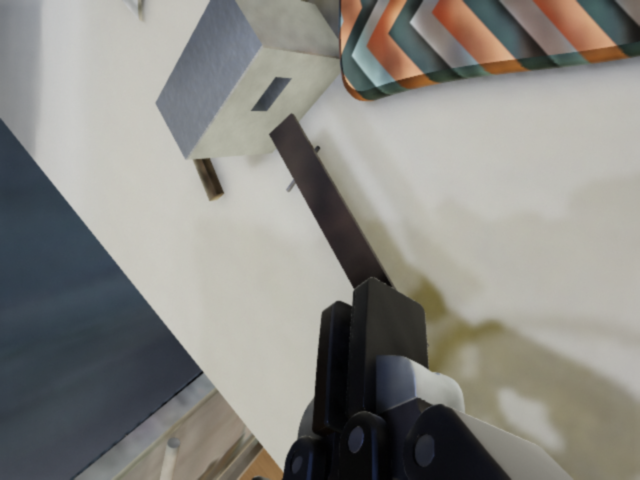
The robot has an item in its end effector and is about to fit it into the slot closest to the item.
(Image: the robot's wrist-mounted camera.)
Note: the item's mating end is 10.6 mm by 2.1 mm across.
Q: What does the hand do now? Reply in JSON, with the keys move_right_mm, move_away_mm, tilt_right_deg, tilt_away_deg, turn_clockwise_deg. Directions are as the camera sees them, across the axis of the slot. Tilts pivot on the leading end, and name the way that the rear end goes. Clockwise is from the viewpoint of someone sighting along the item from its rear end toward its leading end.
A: {"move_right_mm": 2.1, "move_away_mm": -0.5, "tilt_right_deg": 1, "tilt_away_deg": 1, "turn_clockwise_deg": -19}
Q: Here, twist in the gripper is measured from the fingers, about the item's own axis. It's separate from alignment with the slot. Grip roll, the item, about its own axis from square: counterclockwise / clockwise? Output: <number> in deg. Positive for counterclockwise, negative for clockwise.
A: -18
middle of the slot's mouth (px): (271, 94)
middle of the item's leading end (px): (281, 123)
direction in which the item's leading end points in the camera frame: [-0.48, -0.85, 0.23]
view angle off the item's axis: 62°
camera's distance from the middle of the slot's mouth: 16.6 cm
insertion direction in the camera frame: [-0.49, -0.85, 0.21]
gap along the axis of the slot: 10.6 mm
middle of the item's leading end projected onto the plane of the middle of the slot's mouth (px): (266, 98)
